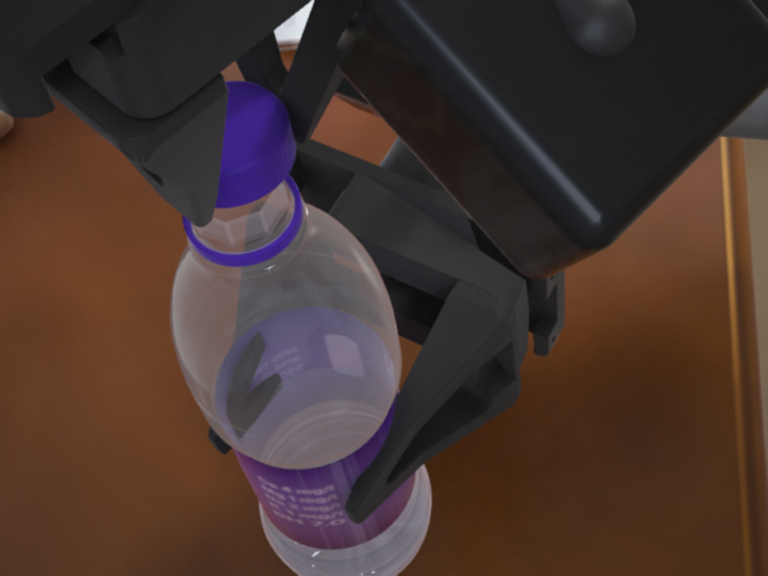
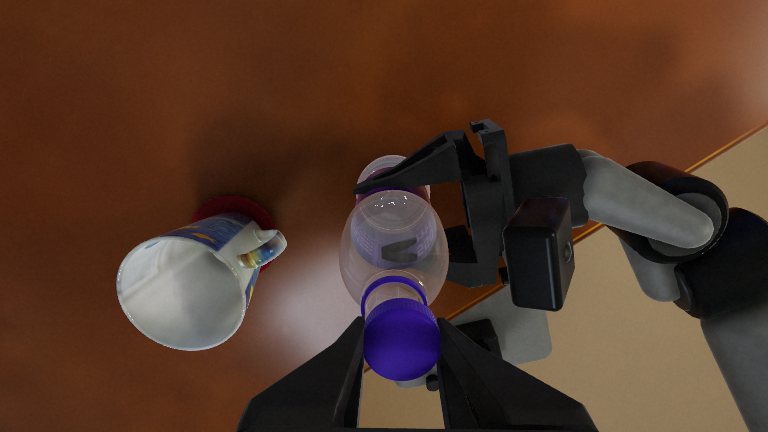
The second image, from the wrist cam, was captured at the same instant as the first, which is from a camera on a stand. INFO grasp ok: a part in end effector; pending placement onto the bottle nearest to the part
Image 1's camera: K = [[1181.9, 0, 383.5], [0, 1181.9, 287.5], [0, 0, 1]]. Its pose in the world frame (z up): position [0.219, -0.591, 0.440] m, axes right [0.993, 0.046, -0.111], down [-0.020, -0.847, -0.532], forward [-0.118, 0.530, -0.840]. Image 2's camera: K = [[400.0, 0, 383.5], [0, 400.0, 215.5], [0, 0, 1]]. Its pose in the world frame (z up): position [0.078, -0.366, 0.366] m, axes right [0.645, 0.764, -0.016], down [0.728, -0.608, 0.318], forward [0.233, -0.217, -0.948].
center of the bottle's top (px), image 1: (232,183)
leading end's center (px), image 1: (233,159)
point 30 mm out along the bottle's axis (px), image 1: (201,98)
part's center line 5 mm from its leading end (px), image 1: (228,144)
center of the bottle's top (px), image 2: (394,322)
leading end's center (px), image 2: (400,331)
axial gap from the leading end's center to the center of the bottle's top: 6.6 mm
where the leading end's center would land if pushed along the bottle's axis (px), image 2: (400,322)
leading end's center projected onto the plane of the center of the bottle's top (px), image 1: (239,176)

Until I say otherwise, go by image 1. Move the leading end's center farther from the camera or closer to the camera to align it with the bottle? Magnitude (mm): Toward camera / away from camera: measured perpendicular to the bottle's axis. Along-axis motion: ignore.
1.3 mm closer

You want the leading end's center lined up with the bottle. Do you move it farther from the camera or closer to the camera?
closer

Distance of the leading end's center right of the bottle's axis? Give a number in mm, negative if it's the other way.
2.2

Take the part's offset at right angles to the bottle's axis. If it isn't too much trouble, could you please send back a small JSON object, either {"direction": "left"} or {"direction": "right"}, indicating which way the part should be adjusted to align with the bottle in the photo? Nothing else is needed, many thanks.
{"direction": "left"}

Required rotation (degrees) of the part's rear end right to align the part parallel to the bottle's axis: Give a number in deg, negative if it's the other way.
1

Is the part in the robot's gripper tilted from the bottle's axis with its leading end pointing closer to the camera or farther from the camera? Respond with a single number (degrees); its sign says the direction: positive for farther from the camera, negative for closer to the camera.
-4

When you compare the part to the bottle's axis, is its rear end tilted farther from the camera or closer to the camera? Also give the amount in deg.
4° farther
